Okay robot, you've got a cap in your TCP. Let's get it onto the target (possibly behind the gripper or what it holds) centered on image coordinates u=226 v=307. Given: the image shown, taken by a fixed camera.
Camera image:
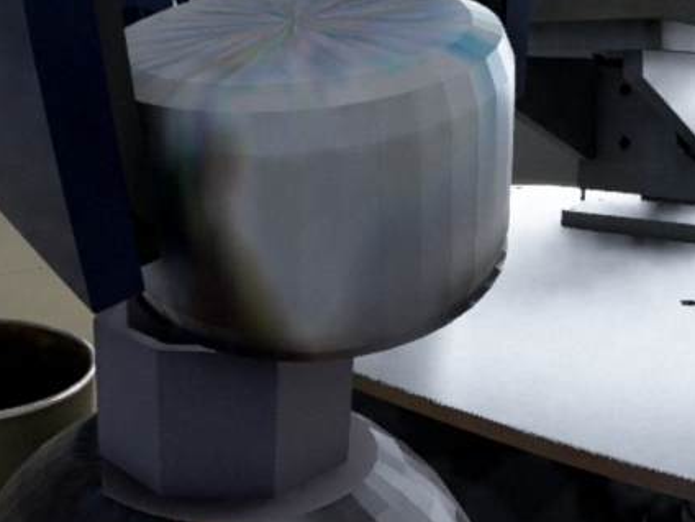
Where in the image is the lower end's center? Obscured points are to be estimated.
[314, 234]
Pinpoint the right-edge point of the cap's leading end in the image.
[501, 214]
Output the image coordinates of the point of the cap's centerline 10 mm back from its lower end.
[306, 124]
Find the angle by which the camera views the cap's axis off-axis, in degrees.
58
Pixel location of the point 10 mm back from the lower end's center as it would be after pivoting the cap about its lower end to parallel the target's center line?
[315, 114]
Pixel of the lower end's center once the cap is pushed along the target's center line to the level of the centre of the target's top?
[313, 344]
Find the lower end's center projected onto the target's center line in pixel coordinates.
[225, 211]
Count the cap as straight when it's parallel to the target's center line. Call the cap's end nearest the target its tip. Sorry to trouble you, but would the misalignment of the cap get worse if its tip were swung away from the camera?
Yes
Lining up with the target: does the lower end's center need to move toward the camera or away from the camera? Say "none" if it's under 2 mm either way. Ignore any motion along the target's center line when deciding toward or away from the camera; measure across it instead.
away
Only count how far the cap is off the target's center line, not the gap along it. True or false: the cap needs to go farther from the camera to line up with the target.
True
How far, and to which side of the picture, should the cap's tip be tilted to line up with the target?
5° to the left
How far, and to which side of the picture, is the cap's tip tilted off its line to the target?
5° to the right
